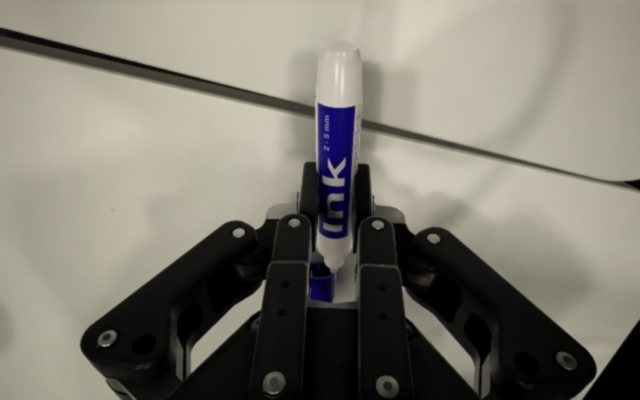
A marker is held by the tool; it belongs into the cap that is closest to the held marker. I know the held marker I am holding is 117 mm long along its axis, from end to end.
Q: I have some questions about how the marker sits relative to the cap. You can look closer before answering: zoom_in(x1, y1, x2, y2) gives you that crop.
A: zoom_in(280, 190, 410, 320)
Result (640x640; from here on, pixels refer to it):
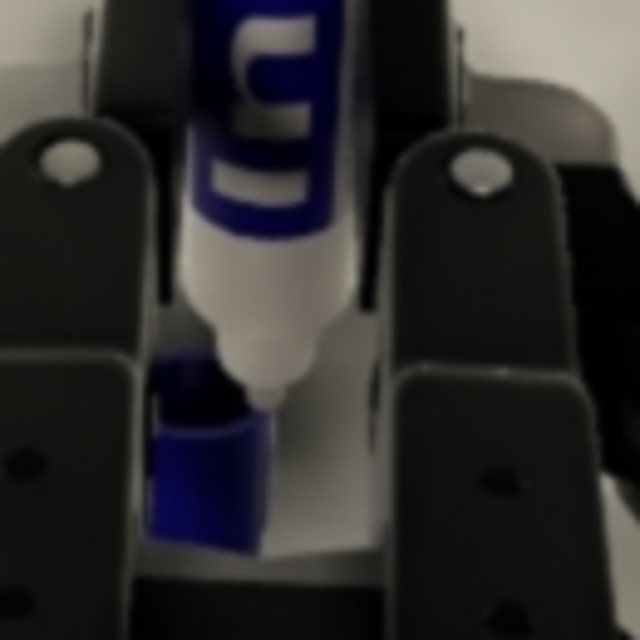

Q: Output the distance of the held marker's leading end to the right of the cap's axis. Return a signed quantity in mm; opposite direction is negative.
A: 8

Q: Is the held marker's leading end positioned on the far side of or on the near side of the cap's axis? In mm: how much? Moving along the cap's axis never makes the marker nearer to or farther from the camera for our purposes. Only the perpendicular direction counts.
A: 12 mm to the near side

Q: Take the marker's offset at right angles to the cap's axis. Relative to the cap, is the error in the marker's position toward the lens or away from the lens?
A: Toward the lens

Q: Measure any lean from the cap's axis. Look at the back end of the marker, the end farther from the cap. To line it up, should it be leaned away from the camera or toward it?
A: Away

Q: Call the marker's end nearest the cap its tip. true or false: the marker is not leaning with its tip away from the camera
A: false
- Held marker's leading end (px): [264, 396]
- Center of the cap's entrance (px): [197, 392]
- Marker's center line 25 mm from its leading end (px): [270, 233]
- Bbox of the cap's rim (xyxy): [134, 358, 261, 429]
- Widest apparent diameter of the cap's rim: 127 px
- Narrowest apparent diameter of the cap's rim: 72 px
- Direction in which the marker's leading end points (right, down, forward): [0.00, 0.78, 0.63]
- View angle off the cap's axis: 56.4°
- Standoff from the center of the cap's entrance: 8 mm
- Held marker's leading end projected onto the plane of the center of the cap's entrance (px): [262, 453]
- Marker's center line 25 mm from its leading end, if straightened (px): [271, 194]
